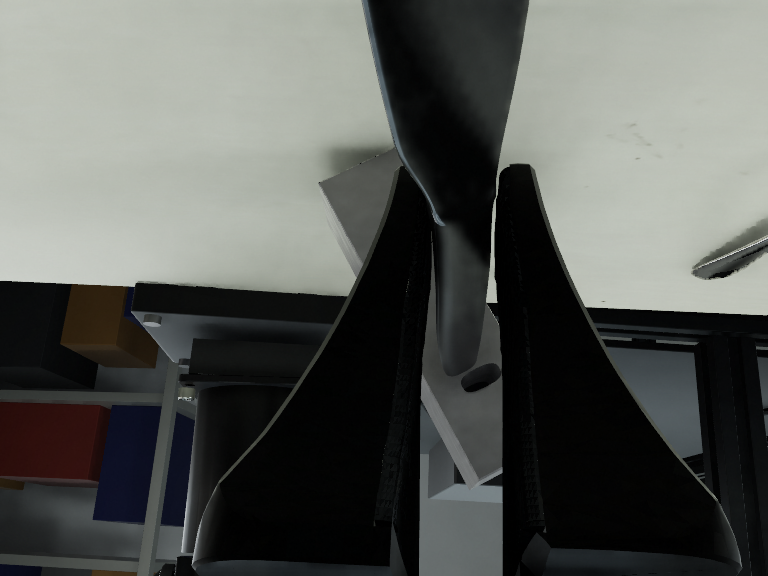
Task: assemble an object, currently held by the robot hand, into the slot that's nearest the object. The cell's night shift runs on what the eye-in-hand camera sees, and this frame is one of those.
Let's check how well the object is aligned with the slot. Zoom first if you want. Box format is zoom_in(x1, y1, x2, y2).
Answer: zoom_in(360, 290, 520, 450)
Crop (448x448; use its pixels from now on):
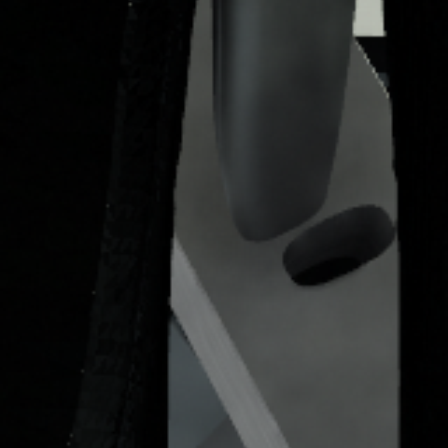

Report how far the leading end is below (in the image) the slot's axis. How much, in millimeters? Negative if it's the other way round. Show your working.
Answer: Leading end at (279, 212), slot at (338, 244)
Gap along the axis ≈ 4.9 mm
Pushed straight in, it lands at (276, 223)
Its miss has a component of 21.8 px up in the image
Scale that way ≈ 9.42 px/mm
Offset = 21.8 / 9.42 = 2.3 mm
Final answer: -2.3

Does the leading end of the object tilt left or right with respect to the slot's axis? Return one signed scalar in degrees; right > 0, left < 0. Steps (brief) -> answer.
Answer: Leading end at (279, 212)
50 mm back along its center line: (280, 67)
If it were straight, that would be at (322, 66)
The difference has a component of 41.7 px left
At about 12.5 px/mm, that's 41.7 / 12.5 = 3.3 mm
Its tail end leans asin(3.3 / 50) = 4° that way, so its leading end points right
Final answer: 4
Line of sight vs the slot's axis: 14 deg
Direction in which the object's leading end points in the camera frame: [0.09, 0.33, 0.94]
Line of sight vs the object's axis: 13 deg
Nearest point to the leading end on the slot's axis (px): (343, 234)
